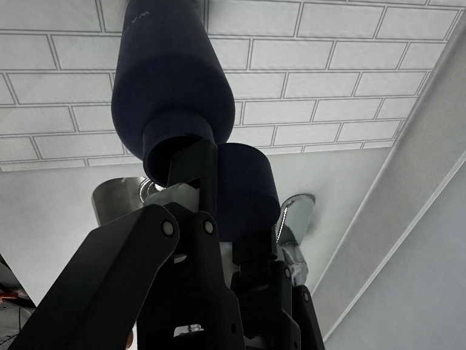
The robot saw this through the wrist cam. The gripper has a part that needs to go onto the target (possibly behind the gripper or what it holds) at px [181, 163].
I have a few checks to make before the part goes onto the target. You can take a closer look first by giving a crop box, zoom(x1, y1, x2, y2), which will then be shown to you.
zoom(60, 70, 310, 320)
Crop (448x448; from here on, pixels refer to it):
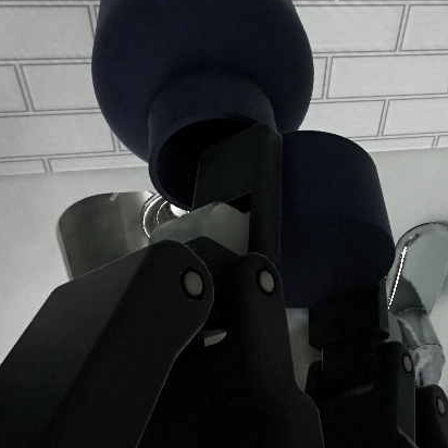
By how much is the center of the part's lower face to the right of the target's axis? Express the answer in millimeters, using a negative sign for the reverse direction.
20.8
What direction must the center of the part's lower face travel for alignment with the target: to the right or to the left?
Left
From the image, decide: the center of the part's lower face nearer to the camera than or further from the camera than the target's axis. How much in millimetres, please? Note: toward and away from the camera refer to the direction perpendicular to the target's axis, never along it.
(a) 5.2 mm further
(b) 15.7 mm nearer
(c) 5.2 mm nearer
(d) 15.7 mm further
a
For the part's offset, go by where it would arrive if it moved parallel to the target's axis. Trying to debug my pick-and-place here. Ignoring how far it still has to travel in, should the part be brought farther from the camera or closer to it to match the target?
Closer
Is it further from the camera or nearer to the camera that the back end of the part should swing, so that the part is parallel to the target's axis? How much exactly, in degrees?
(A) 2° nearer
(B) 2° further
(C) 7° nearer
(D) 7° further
C
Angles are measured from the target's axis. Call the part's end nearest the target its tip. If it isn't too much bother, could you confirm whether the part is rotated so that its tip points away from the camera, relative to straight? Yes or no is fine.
No
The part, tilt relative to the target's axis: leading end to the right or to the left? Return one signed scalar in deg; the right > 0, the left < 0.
6
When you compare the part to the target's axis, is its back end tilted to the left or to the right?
Left
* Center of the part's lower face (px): [299, 185]
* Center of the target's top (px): [218, 167]
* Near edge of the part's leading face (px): [291, 129]
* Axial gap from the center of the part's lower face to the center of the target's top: 8.1 mm
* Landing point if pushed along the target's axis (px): [294, 166]
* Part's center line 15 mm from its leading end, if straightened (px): [311, 224]
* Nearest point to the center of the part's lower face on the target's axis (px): [220, 187]
